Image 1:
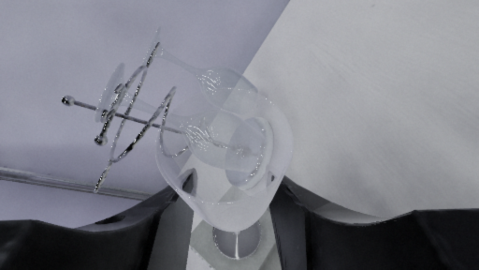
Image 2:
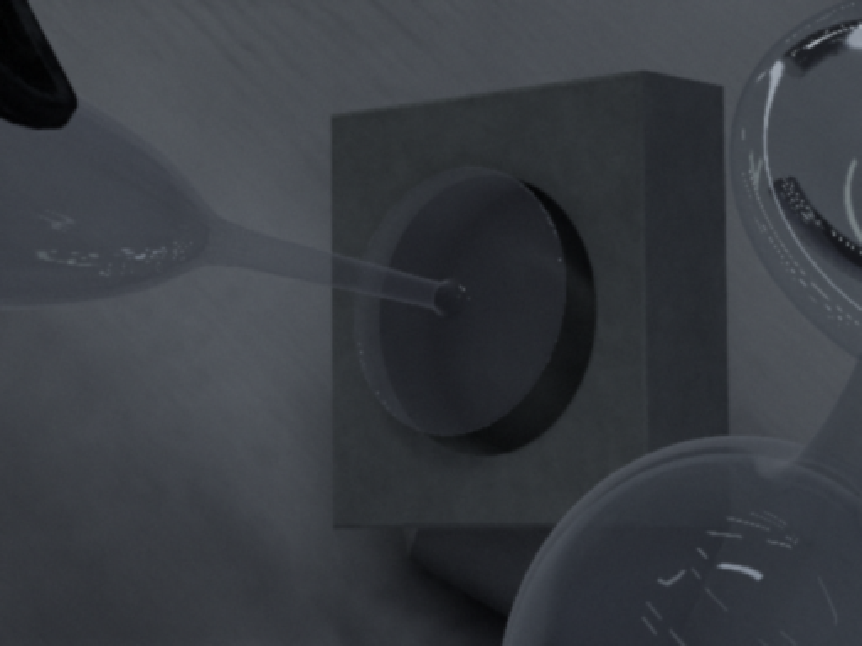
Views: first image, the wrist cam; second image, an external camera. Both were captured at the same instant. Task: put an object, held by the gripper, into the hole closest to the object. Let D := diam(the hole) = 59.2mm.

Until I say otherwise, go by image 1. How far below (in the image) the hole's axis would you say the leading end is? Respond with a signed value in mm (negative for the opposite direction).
+3.7
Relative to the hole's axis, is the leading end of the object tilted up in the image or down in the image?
up
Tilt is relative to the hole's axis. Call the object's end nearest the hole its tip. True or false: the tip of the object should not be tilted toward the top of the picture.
True
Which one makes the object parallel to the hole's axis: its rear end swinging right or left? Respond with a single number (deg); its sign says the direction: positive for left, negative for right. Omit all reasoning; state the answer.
-4
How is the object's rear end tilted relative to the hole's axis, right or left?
left
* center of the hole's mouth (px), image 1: (237, 230)
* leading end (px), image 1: (237, 232)
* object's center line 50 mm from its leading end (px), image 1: (236, 223)
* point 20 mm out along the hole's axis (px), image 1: (238, 225)
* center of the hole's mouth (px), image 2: (484, 315)
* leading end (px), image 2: (458, 301)
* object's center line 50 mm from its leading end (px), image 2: (298, 261)
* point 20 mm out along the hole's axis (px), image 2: (421, 310)
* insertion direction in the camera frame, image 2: [0.65, 0.05, 0.75]
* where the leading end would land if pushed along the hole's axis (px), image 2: (475, 302)
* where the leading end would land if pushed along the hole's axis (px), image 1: (237, 233)
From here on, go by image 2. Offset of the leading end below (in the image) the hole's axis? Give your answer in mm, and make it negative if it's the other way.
-2.6
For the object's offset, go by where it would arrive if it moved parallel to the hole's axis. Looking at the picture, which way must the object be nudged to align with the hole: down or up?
Down
